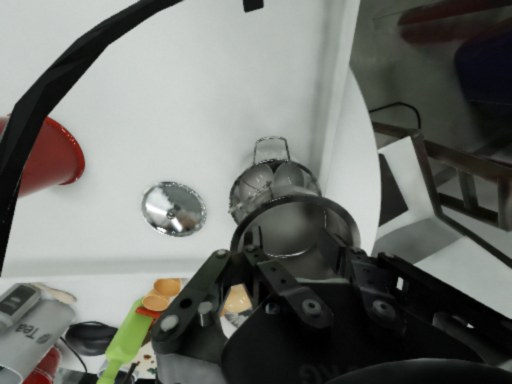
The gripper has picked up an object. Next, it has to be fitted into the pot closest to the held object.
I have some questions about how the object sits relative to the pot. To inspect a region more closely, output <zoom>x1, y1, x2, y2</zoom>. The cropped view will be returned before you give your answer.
<zoom>170, 130, 330, 290</zoom>
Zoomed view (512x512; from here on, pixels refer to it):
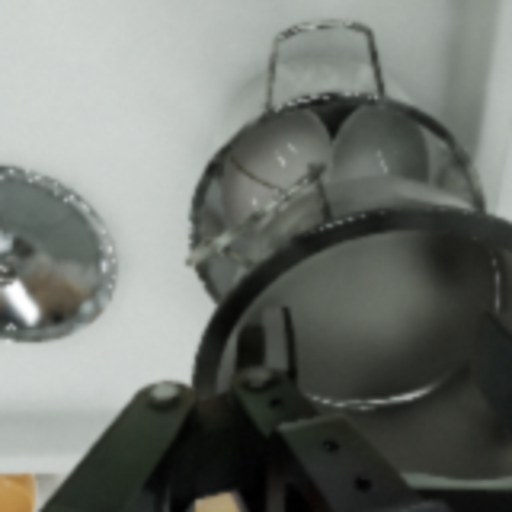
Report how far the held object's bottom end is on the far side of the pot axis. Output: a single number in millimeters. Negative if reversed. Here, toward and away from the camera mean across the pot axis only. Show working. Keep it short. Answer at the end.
Leading end at [369, 300], pot at [337, 238]
Gap along the axis ≈ 13.9 mm
Pushed straight in, it lands at [362, 275]
Its miss has a component of 42.0 px away from the camera
Scale that way ≈ 2.57 px/mm
Offset = 42.0 / 2.57 = 16.3 mm
Final answer: 16.3
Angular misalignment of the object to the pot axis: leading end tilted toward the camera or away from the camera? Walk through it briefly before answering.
If it were straight, the object would be seen about 37° from end-on
It's seen about 33° from end-on
Its back end leans 37 - 33 = 4° toward the camera, so its leading end points away from the camera
Final answer: away
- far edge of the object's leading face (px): [395, 401]
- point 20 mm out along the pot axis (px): [346, 272]
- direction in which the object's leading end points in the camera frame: [-0.02, -0.37, 0.93]
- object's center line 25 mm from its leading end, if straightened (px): [384, 355]
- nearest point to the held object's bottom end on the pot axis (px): [343, 261]
